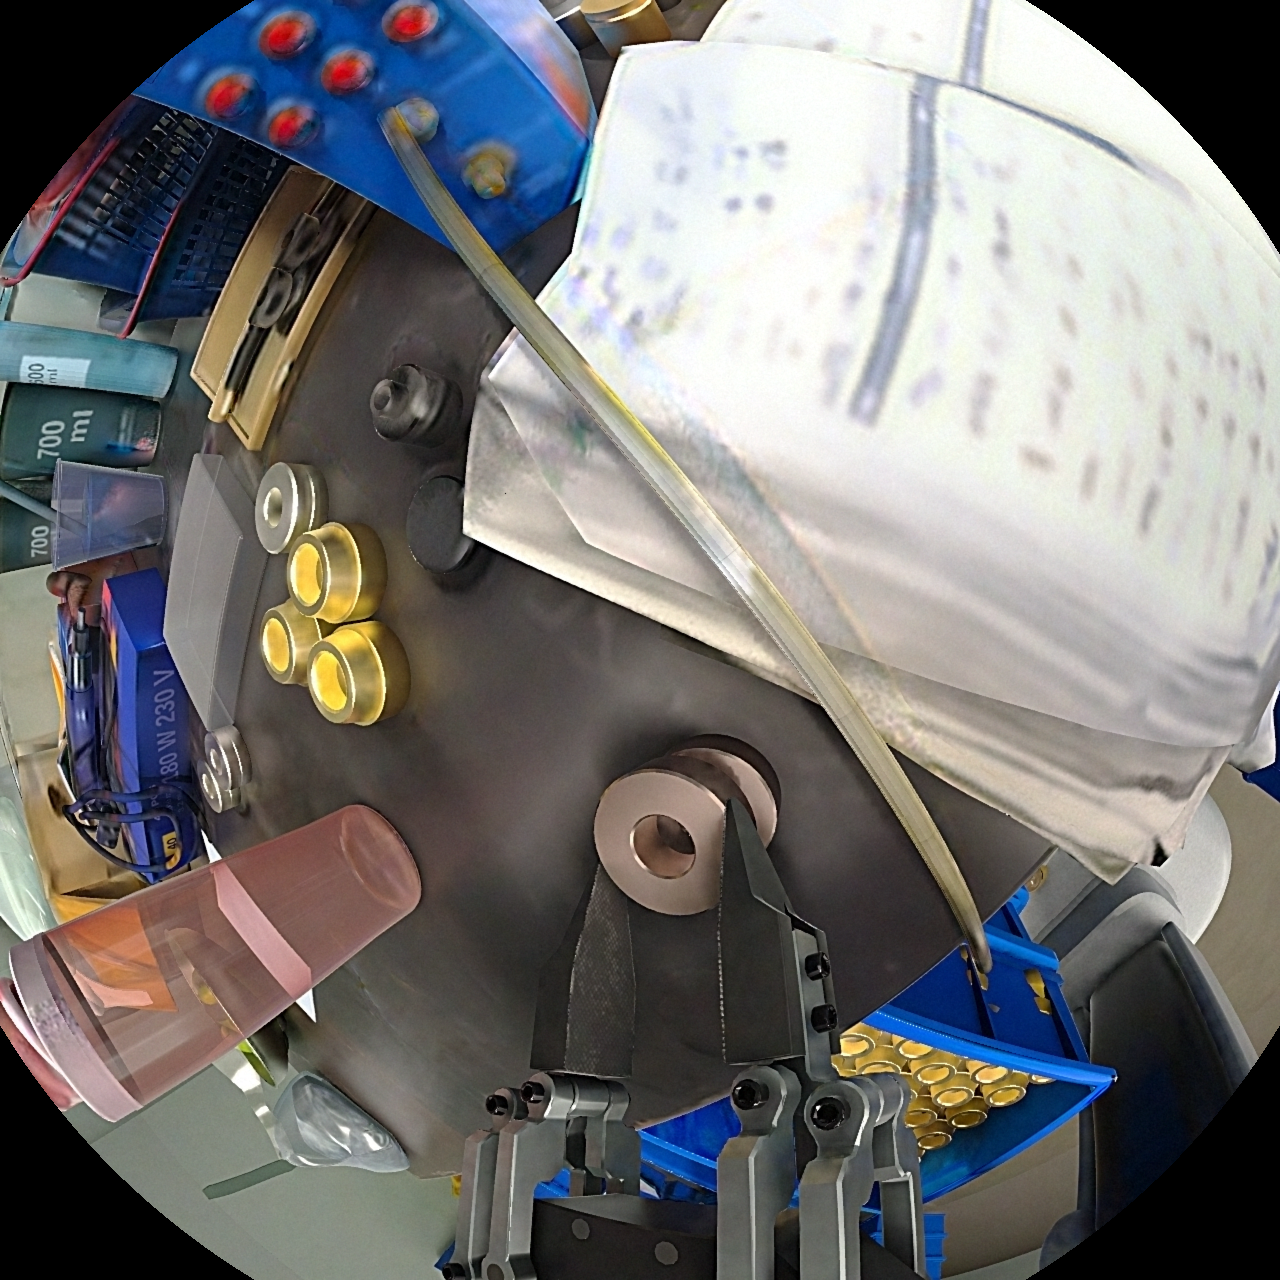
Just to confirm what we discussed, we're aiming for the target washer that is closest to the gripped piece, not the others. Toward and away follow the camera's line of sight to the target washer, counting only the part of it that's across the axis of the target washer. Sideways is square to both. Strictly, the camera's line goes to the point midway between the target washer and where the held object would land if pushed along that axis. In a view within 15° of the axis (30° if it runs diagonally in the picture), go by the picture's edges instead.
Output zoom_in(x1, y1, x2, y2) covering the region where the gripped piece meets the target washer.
zoom_in(550, 650, 830, 930)
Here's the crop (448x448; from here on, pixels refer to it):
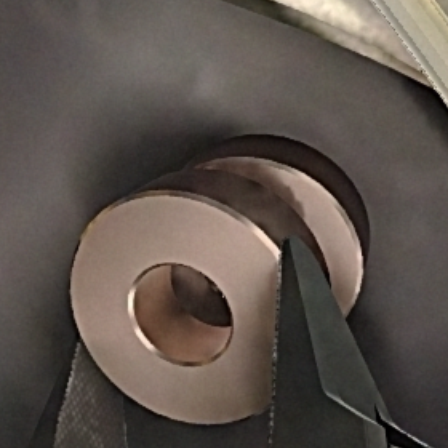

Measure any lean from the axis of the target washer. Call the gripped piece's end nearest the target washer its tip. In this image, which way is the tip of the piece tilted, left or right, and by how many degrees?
Right, 8 degrees

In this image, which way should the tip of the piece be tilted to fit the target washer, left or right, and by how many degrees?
Left, 8 degrees

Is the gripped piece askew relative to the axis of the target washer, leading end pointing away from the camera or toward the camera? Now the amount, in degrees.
1° away

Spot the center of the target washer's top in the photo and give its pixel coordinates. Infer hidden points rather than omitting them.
(248, 263)

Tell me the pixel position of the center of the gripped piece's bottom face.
(215, 282)

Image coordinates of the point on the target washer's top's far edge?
(201, 342)

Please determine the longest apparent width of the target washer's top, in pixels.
225

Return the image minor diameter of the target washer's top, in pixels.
194

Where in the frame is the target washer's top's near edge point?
(300, 172)

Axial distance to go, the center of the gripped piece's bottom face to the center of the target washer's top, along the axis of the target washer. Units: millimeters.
10 mm

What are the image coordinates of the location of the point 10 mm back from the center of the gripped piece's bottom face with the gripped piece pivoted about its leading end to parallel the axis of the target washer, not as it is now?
(196, 312)

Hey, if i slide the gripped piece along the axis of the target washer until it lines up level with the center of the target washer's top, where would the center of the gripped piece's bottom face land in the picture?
(232, 255)
